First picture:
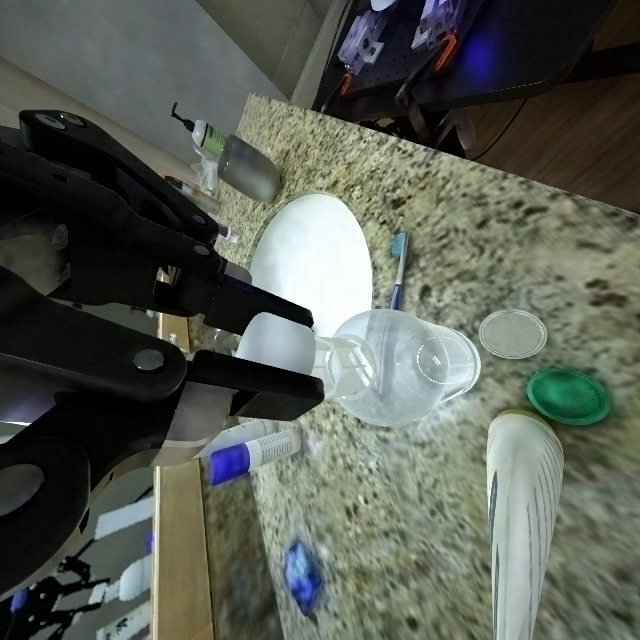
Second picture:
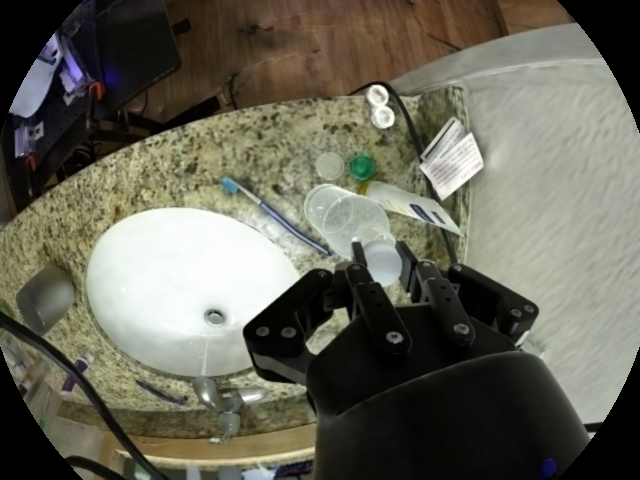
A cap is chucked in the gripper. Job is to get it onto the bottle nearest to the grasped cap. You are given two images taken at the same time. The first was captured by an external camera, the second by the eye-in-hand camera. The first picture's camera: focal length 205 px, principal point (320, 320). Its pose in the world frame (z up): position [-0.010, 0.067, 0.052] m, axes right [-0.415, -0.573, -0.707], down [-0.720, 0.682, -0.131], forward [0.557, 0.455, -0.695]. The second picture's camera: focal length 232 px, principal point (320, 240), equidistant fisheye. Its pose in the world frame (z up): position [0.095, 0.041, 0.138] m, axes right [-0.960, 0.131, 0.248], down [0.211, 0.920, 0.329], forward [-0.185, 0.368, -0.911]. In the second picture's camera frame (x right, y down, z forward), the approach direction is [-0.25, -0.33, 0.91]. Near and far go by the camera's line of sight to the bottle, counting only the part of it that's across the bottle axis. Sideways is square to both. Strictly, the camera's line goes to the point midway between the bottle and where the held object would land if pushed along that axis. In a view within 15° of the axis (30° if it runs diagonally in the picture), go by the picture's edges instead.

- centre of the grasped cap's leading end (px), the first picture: (294, 361)
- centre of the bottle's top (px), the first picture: (316, 368)
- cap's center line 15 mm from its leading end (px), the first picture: (257, 351)
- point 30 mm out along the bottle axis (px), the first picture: (237, 371)
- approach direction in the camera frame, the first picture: [0.71, 0.13, 0.69]
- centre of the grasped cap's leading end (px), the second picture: (377, 257)
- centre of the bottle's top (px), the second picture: (382, 246)
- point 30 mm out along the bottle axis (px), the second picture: (404, 263)
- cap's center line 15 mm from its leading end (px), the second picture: (381, 267)
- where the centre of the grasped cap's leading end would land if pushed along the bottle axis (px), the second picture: (375, 255)
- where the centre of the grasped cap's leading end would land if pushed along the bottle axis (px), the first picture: (302, 361)
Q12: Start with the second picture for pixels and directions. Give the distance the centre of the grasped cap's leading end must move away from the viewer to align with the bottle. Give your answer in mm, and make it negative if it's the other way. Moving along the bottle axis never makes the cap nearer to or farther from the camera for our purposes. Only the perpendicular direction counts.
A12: 1
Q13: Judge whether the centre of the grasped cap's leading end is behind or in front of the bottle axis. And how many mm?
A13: in front, 1 mm
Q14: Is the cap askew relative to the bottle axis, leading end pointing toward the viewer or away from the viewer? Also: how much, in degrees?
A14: away, 12°
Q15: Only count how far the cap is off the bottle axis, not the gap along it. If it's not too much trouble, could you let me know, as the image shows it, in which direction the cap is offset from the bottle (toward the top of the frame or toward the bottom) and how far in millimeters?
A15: Toward the bottom of the frame, 8 mm
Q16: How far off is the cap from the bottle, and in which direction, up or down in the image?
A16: 8 mm down
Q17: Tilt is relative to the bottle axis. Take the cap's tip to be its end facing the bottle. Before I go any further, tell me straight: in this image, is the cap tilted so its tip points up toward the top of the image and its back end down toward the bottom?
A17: Yes
